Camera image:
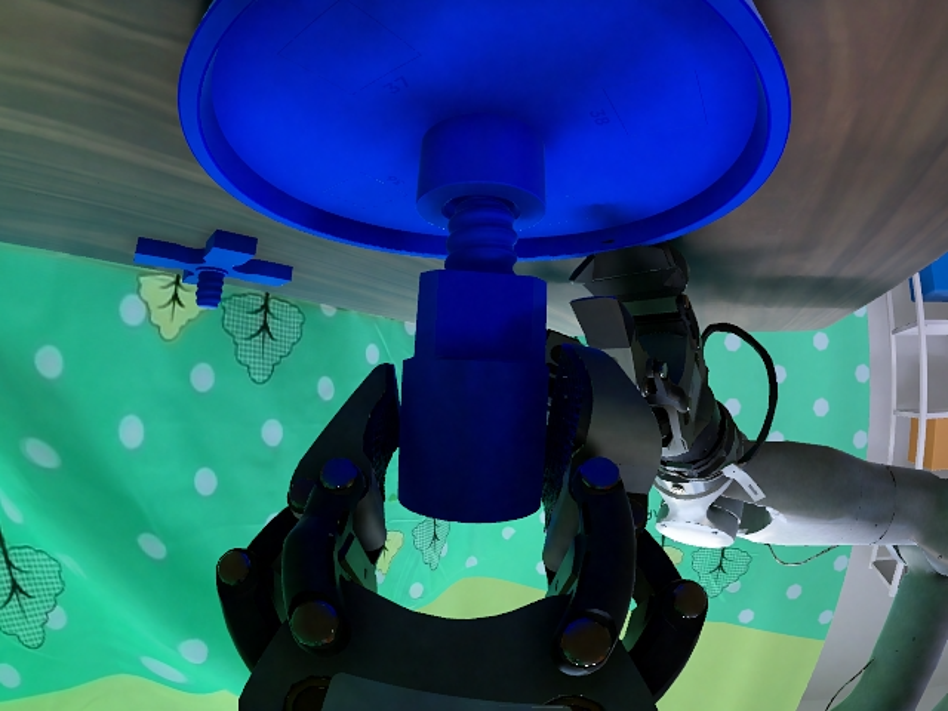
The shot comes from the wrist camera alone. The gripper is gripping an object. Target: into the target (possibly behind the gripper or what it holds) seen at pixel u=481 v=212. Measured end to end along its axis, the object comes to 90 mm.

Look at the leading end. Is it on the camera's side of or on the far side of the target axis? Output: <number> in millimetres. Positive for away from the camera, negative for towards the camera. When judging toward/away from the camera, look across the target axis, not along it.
-6.9
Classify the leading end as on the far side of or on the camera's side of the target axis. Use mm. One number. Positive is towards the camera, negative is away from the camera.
6.9
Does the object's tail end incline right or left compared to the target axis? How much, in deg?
1° left
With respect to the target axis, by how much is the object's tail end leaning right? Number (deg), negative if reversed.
-1
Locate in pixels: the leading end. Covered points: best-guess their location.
(483, 208)
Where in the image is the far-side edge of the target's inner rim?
(481, 226)
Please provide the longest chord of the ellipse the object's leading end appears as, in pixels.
56
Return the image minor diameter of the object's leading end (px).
22
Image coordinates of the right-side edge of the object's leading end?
(511, 210)
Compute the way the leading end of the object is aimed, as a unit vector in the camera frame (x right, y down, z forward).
[0.05, -1.00, 0.07]
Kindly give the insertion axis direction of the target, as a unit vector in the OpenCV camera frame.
[0.03, -1.00, 0.07]
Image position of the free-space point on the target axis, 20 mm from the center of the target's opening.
(479, 269)
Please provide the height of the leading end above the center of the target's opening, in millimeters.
1.7
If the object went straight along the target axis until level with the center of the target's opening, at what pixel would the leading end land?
(483, 203)
